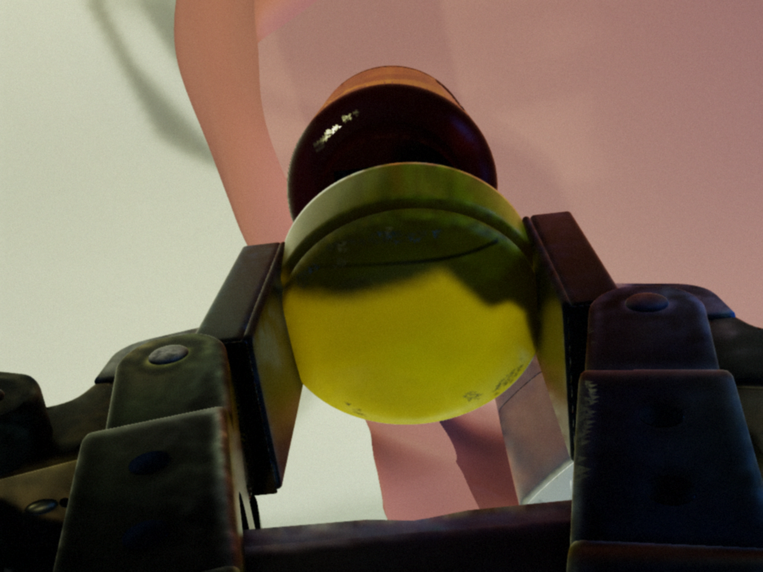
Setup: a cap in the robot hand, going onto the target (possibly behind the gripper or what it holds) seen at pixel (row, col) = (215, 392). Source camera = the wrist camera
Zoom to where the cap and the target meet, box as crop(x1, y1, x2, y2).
crop(250, 10, 710, 470)
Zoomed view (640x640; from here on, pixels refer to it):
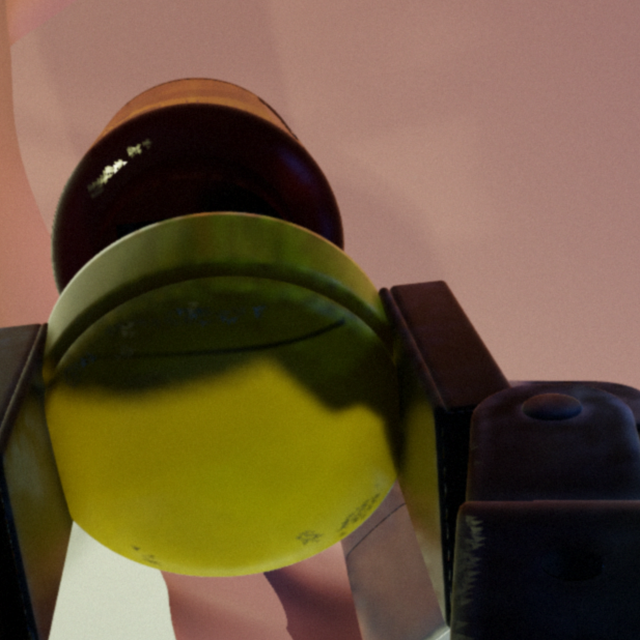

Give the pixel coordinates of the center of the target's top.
(197, 286)

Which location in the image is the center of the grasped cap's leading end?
(217, 367)

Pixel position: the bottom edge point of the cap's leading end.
(212, 499)

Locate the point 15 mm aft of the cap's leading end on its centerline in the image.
(226, 451)

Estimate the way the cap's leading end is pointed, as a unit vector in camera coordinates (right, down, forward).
[-0.04, -0.59, 0.80]

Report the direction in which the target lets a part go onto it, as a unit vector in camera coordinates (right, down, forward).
[0.01, -0.29, 0.96]

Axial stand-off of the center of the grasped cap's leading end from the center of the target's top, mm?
Hard to tell when looking along the axis: probably 27 to 46 mm. A look from the side would settle it.

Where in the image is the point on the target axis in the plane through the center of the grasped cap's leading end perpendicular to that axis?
(198, 365)

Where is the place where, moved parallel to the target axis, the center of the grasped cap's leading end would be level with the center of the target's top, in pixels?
(212, 288)

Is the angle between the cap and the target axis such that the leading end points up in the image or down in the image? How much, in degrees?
Up, 19.3°

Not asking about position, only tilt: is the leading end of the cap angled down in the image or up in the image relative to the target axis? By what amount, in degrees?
Up, 19.3°

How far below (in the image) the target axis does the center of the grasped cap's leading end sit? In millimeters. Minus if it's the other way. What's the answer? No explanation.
0

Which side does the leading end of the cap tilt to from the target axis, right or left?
Left

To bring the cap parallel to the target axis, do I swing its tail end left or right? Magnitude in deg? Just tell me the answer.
Left, 2.6°

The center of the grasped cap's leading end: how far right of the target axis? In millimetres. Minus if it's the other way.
2

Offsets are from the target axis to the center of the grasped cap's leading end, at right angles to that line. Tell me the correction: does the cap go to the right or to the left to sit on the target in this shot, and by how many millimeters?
To the left, 2 millimeters
